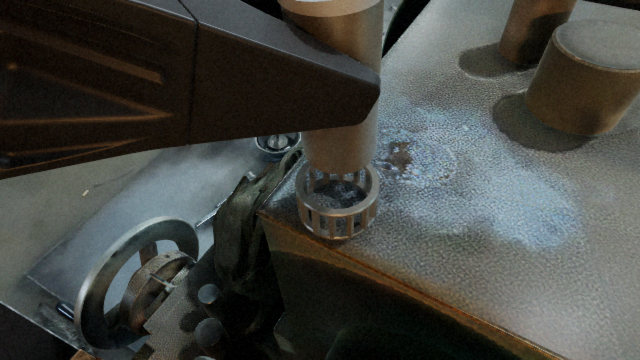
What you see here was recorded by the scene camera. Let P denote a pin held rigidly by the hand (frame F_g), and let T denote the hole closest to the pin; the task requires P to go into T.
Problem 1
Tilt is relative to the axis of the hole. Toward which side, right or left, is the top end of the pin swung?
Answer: left
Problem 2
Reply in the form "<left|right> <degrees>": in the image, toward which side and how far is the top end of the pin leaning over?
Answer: left 2
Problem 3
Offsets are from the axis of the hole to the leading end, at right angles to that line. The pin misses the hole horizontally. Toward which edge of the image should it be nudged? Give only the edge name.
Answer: left
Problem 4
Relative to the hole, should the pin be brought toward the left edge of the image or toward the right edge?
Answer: It should be brought toward the left edge.
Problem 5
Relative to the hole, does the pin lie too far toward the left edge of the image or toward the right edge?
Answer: It lies too far toward the right edge.
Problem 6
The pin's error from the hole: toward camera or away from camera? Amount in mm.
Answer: Away from camera, 2.4 mm.
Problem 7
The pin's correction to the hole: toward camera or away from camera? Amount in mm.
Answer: Toward camera, 2.4 mm.
